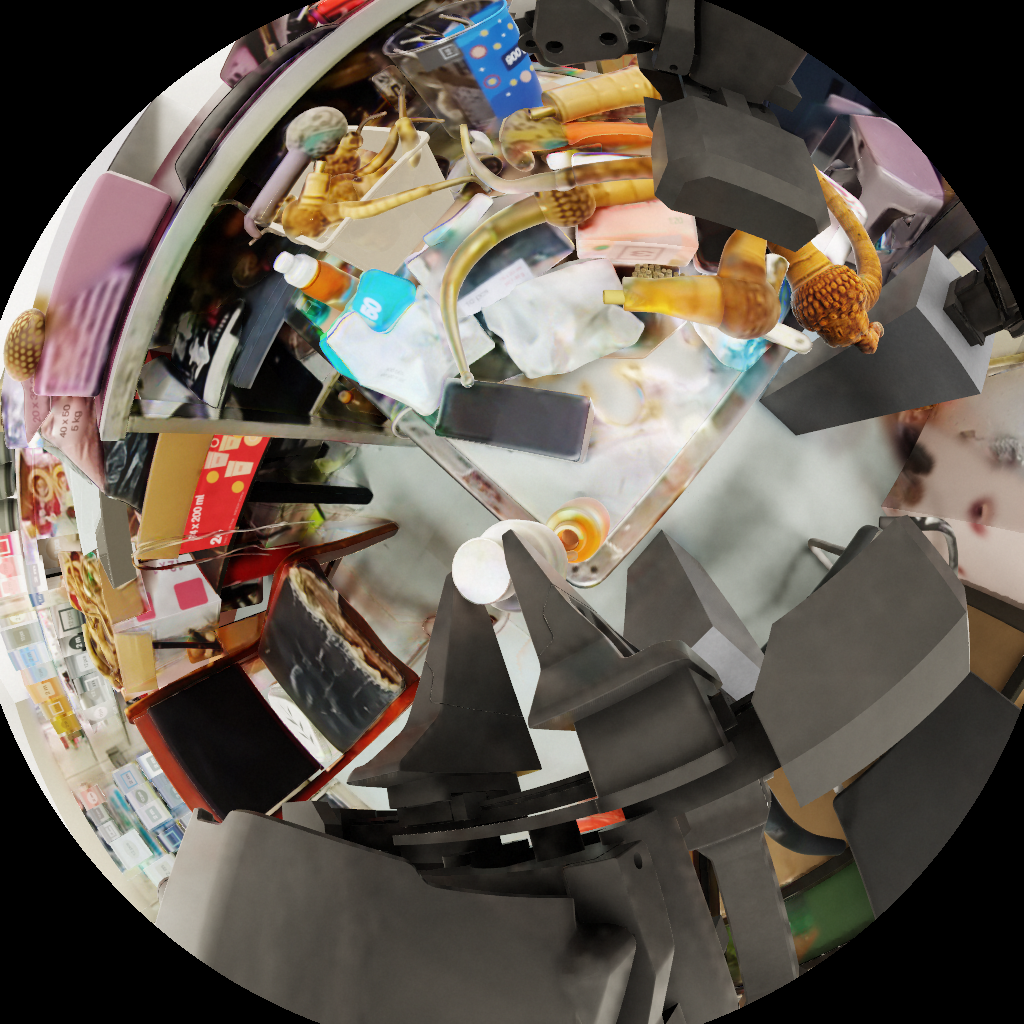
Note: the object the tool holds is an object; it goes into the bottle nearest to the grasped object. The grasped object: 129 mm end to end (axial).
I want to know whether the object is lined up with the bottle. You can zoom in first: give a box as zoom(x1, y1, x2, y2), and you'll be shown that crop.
zoom(510, 500, 610, 600)
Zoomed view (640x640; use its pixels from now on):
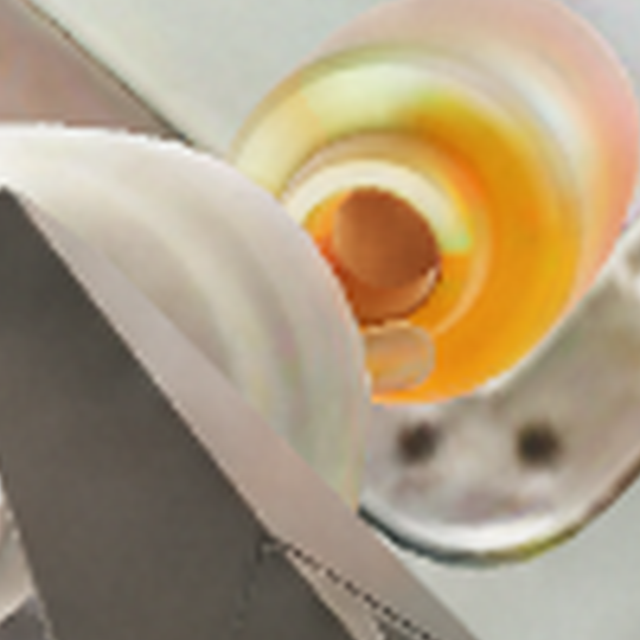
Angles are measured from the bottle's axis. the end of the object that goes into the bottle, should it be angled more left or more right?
left
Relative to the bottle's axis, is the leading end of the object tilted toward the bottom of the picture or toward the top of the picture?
Down
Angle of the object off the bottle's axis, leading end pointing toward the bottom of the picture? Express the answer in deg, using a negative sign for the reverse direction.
9
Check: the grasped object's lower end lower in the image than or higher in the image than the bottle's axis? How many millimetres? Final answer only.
Lower, 9.1 mm
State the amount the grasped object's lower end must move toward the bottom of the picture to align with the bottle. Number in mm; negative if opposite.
-9.1
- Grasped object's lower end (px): (405,355)
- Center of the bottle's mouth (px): (366,256)
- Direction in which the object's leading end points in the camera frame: [0.40, 0.07, 0.91]
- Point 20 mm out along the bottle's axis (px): (331,292)
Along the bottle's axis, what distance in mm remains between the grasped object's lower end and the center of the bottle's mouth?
Can't tell exactly from nearly end-on: roughly 0 to 22 mm. A look from the side would help.
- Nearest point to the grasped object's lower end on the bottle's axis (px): (359,263)
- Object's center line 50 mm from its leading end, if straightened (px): (312,482)
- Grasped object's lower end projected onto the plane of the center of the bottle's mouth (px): (411,346)
